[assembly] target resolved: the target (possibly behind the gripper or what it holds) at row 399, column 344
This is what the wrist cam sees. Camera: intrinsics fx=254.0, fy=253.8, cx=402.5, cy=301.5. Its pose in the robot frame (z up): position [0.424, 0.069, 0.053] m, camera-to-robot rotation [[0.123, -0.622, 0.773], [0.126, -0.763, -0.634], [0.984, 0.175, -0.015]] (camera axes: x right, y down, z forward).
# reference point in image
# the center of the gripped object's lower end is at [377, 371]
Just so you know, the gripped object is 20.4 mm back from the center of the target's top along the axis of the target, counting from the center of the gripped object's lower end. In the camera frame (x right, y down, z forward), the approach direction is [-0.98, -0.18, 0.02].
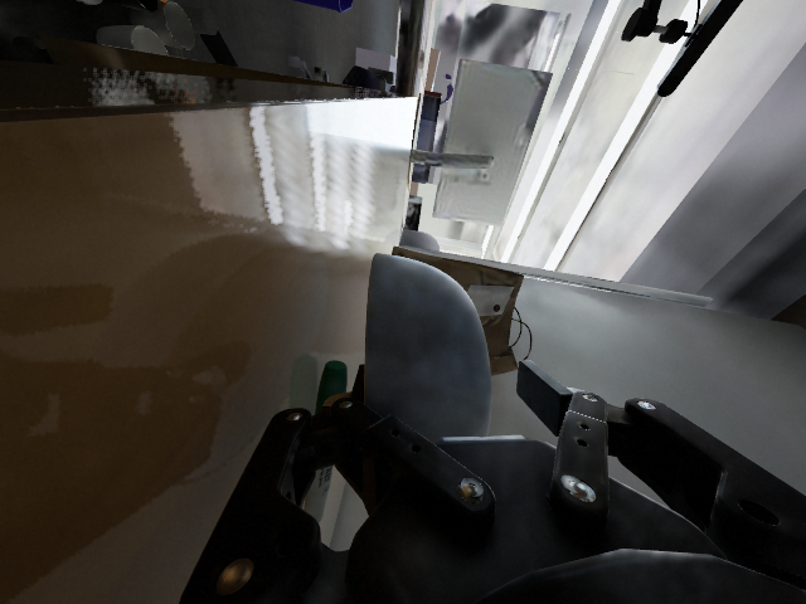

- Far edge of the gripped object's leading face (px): [383, 376]
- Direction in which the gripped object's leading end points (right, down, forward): [-1.00, 0.01, -0.03]
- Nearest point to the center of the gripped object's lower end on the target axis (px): [371, 404]
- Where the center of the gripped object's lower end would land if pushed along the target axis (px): [351, 366]
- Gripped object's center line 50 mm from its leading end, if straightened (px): [443, 382]
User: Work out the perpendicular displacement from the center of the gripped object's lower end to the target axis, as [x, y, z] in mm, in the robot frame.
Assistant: [-19.4, -14.6, 0.0]
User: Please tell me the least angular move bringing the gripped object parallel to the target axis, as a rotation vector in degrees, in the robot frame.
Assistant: [7, -9, 0]
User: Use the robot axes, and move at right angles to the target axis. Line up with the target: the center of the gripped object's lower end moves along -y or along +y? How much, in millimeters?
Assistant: -y, 14.6 mm
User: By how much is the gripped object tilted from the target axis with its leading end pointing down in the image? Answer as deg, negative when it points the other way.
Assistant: 11
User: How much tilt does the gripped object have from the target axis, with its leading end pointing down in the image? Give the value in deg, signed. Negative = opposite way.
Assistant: 11
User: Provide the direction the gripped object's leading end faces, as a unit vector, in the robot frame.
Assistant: [-0.15, -0.11, -0.98]
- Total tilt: 11°
